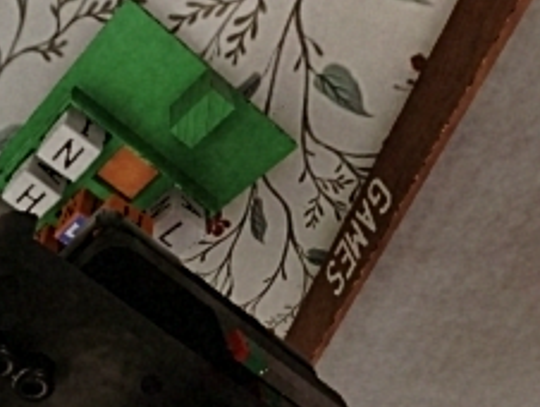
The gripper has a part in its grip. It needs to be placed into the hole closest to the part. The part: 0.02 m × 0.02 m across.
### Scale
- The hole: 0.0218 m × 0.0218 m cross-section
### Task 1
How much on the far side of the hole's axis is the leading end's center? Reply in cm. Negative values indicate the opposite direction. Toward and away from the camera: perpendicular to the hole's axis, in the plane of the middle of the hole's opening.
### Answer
0.0

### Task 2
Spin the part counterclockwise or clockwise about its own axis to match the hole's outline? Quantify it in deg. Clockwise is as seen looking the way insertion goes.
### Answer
5 deg clockwise

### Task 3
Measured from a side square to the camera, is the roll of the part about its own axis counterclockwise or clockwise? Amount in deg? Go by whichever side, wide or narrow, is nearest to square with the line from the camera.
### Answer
25 deg clockwise

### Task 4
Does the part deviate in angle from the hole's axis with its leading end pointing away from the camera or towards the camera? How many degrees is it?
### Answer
2 deg towards

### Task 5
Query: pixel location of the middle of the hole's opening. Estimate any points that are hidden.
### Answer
(127, 177)

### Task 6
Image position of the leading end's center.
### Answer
(120, 221)

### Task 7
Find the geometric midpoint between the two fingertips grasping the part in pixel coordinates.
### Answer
(114, 239)

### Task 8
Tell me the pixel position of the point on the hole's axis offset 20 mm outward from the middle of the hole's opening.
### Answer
(123, 203)

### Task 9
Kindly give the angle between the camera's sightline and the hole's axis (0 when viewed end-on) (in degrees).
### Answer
33

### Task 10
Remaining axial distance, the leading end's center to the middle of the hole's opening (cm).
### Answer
3.2 cm

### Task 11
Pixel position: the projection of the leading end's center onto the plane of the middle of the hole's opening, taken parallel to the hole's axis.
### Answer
(127, 177)
